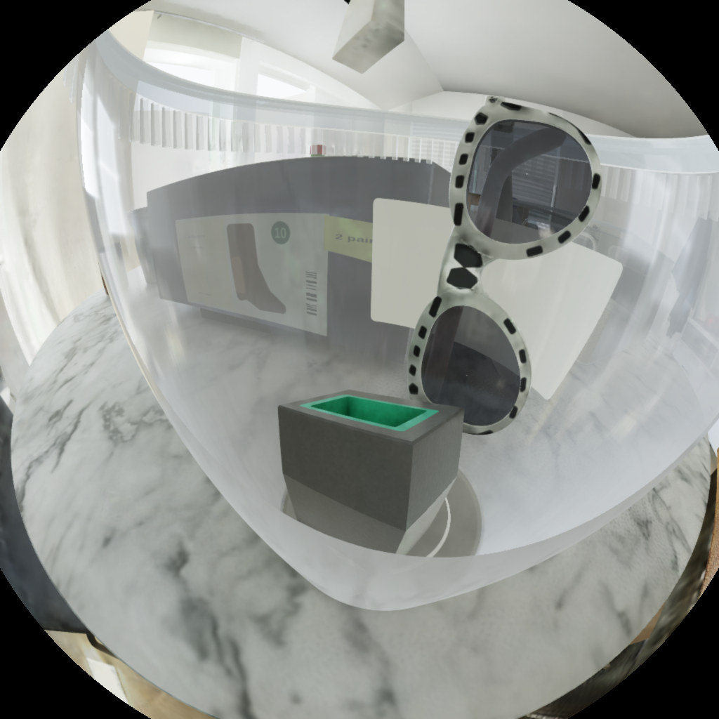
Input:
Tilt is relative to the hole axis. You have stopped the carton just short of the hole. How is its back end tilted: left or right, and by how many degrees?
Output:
Right, 5°

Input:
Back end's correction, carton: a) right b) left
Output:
b

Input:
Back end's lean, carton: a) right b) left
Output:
a
